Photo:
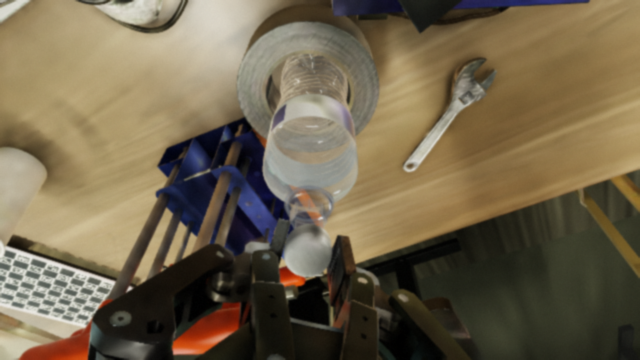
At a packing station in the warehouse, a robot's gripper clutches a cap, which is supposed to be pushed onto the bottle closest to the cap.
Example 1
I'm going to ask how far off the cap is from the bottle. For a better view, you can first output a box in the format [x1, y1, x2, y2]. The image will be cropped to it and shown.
[250, 190, 350, 290]
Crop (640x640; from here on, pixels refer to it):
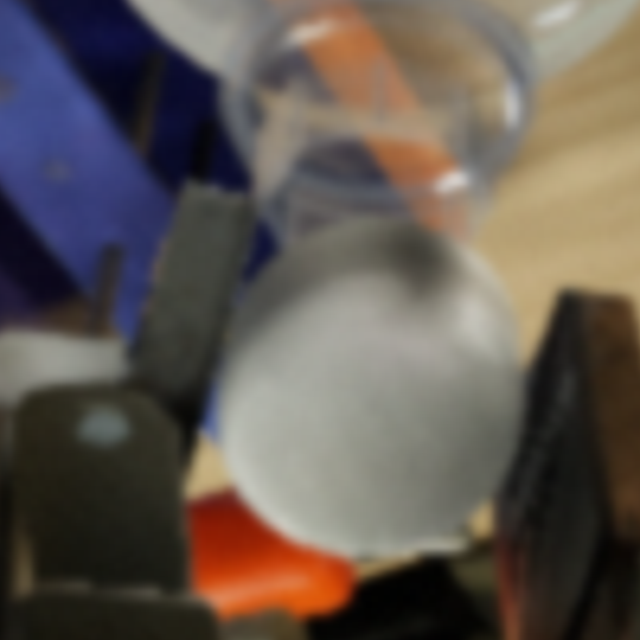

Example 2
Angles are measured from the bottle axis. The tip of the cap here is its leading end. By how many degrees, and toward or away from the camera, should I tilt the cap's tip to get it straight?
25.8 degrees, toward the camera.

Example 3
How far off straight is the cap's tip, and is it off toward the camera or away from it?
25.8°, away from the camera

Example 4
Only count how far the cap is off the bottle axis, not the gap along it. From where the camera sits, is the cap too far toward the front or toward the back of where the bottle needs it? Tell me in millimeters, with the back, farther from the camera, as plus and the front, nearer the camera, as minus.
+8.5 mm

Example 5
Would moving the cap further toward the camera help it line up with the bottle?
Yes
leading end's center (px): (373, 357)
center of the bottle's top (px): (375, 205)
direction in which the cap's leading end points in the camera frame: [-0.03, -0.27, 0.96]
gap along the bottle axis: 10.4 mm
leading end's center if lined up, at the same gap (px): (373, 296)
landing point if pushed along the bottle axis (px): (375, 266)
